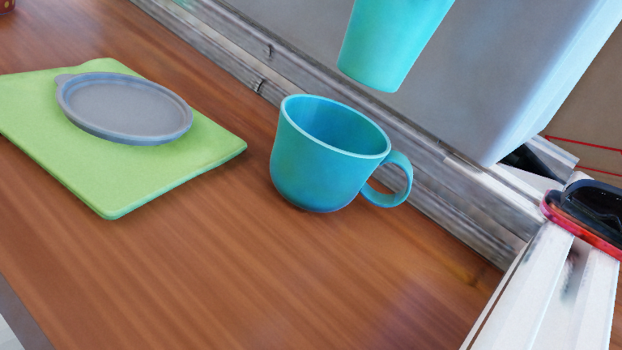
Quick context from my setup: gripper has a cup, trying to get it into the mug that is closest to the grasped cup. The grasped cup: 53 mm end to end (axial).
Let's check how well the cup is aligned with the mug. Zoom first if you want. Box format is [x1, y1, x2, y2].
[220, 0, 460, 240]
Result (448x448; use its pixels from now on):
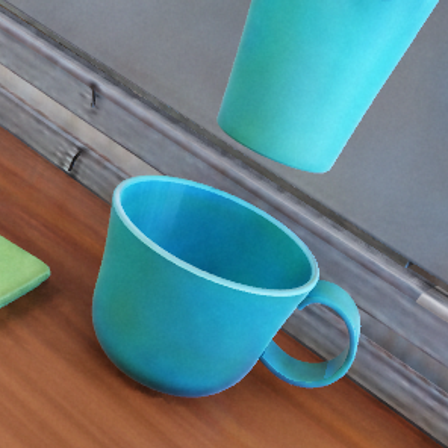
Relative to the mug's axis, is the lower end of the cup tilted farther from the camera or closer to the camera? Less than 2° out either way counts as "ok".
Closer
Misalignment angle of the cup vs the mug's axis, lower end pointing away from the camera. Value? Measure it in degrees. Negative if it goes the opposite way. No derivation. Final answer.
-3.2
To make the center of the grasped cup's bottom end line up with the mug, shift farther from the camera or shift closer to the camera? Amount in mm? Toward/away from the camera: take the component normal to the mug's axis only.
Farther, 6 mm
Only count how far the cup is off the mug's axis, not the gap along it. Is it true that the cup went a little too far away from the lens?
No
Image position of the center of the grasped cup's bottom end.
(272, 146)
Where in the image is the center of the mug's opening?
(218, 229)
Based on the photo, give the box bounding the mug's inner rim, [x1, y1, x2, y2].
[121, 177, 313, 287]
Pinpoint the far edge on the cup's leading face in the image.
(277, 134)
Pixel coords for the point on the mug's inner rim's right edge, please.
(313, 272)
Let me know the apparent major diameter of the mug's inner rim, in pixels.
208 px
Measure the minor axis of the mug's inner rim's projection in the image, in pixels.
78 px
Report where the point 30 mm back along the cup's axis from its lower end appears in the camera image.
(327, 24)
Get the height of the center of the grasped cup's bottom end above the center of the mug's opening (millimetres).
28 mm
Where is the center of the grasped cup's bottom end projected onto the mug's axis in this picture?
(261, 133)
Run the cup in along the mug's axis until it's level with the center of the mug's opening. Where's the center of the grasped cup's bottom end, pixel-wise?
(227, 243)
